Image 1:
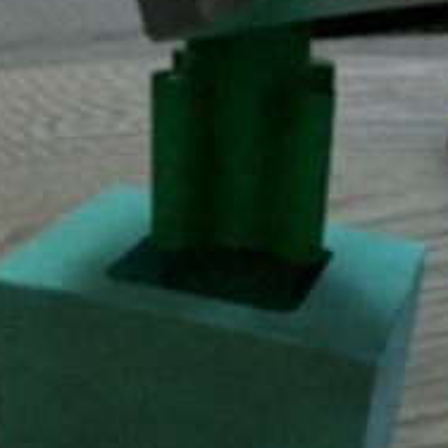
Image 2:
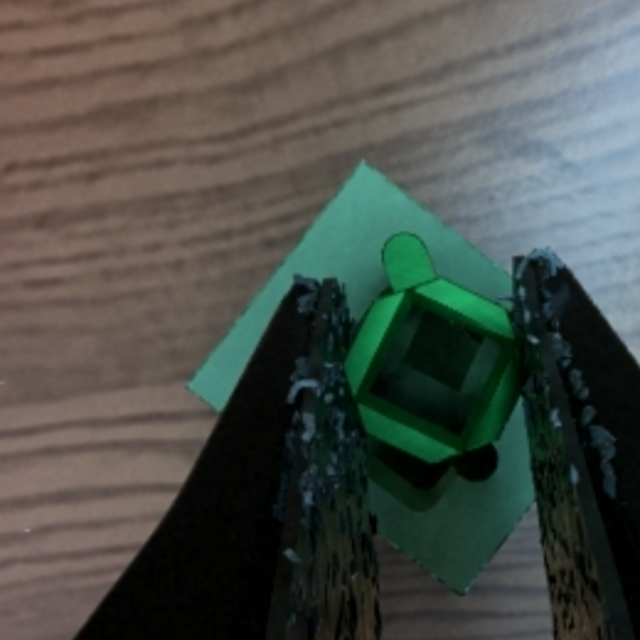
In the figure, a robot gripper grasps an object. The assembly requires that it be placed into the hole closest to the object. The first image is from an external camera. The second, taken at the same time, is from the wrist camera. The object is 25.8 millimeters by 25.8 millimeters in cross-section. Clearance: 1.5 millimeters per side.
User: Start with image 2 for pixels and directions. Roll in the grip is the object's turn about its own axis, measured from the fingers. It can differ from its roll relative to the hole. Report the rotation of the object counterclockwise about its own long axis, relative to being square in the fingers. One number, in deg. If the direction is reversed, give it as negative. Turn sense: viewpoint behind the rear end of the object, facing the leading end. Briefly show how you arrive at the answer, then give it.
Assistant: Across its leading end, its midline runs from [372, 313] to [514, 381]
Square in the fingers, that would run from [365, 356] to [522, 338]
So it's rolled about 32° clockwise
Answer: -32

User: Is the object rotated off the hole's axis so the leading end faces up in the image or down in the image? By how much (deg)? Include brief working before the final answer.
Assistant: Leading end at [443, 347]
30 mm back along its center line: [439, 360]
If it were straight, that would be at [441, 354]
The difference has a component of 5.6 px down in the image
At about 8.08 px/mm, that's 5.6 / 8.08 = 0.7 mm
Its rear end leans asin(0.7 / 30) = 1° that way, so its leading end points up in the image
Answer: 1 degree up

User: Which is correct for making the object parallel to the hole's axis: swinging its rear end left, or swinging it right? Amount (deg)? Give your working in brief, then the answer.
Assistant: Leading end at [443, 347]
30 mm back along its center line: [439, 360]
If it were straight, that would be at [441, 354]
The difference has a component of 2.3 px left
At about 8.09 px/mm, that's 2.3 / 8.09 = 0.3 mm
Its rear end leans asin(0.3 / 30) = 1° that way, so its leading end points right
Answer: 1 degree right

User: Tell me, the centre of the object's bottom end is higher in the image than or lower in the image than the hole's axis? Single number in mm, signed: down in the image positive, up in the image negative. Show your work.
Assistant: Leading end at [443, 347], hole at [408, 398]
Gap along the axis ≈ 2.2 mm
Pushed straight in, it lands at [444, 347]
Its miss has a component of 50.9 px up in the image
Scale that way ≈ 6.01 px/mm
Offset = 50.9 / 6.01 = 8.5 mm
Answer: -8.5

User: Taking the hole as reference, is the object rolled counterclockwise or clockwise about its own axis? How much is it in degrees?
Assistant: 12 degrees counterclockwise

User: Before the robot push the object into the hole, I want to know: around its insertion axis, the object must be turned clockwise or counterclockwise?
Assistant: Clockwise
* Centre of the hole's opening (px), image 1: [224, 260]
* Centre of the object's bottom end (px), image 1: [241, 226]
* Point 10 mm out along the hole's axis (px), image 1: [227, 197]
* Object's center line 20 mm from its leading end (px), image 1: [247, 103]
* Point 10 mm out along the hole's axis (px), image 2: [404, 404]
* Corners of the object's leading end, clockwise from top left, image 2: [407, 242], [548, 311], [480, 452], [338, 384]
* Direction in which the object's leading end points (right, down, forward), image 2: [-0.03, -0.01, 1.00]
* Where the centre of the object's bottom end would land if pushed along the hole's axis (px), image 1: [241, 238]

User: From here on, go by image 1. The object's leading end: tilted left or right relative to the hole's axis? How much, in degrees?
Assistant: 0 degrees

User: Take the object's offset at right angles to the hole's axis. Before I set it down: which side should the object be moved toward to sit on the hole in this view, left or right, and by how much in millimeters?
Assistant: Left, 2.4 millimeters

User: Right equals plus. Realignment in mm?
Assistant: -2.4 mm

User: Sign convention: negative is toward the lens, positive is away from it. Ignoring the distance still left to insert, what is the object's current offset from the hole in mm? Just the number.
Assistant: 10.0

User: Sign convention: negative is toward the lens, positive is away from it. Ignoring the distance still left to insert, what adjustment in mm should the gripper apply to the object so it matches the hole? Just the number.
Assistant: -10.0
